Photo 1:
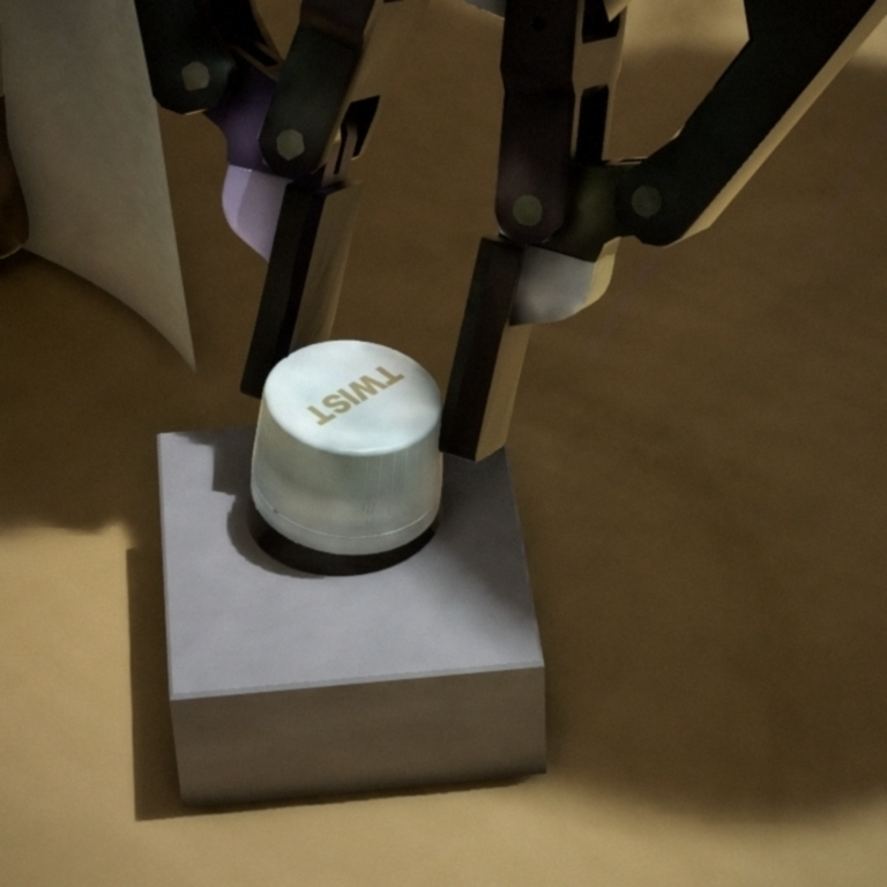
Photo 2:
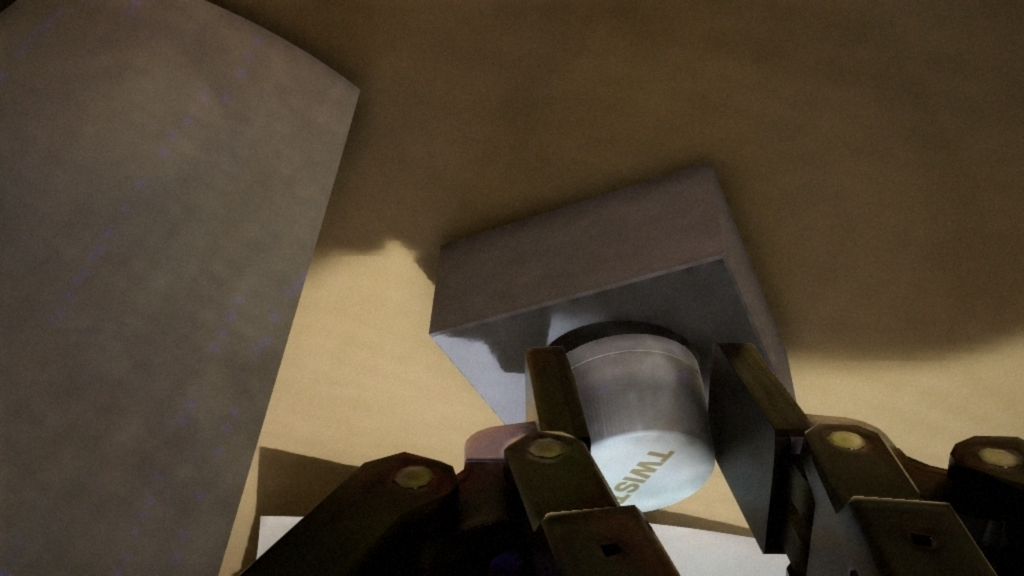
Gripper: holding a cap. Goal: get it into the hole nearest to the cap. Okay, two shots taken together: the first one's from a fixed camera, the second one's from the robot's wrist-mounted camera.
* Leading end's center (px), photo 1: (345, 490)
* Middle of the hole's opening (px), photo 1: (344, 510)
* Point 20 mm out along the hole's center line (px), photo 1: (338, 421)
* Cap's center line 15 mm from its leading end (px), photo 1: (352, 424)
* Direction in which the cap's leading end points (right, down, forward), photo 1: [-0.09, 0.74, 0.66]
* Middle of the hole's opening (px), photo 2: (618, 370)
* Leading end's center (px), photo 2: (620, 383)
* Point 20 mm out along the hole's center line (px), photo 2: (621, 454)
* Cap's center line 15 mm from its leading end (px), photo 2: (632, 446)
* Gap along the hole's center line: 4 mm
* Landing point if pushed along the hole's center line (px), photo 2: (619, 367)
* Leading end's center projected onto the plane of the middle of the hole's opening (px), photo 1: (347, 507)

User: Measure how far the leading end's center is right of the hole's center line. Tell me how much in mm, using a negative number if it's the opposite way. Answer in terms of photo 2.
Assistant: 0

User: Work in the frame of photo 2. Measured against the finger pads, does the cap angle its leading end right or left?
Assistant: Left

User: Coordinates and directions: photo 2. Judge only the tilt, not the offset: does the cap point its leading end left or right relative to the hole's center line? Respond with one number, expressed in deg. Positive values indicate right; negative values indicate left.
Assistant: -7

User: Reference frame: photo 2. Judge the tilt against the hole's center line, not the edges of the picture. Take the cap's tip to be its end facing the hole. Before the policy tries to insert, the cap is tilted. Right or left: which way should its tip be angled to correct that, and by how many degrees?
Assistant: Right, 7 degrees
